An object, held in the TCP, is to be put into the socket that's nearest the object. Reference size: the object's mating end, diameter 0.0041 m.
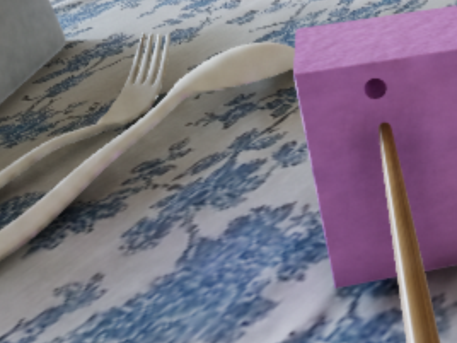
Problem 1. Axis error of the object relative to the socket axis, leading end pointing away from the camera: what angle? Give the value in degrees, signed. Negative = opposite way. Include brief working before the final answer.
If it were straight, the object would be seen about 26° from end-on
It's seen about 35° from end-on
Its rear end leans 35 - 26 = 9° further from the camera, so its leading end points nearer to the camera
Final answer: -9
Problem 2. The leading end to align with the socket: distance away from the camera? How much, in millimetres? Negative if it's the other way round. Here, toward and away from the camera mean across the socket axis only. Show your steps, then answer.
Leading end at (384, 126), socket at (375, 88)
Gap along the axis ≈ 2.9 mm
Pushed straight in, it lands at (383, 120)
Its miss has a component of 33.0 px further from the camera
Scale that way ≈ 3.93 px/mm
Offset = 33.0 / 3.93 = 8.4 mm
Final answer: -8.4
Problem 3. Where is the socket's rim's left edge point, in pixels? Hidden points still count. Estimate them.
(364, 90)
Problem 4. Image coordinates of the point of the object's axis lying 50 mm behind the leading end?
(413, 288)
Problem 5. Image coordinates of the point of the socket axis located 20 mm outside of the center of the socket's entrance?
(382, 127)
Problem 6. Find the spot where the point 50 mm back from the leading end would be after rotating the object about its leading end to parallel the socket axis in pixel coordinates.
(408, 254)
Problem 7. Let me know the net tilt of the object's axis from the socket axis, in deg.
9°
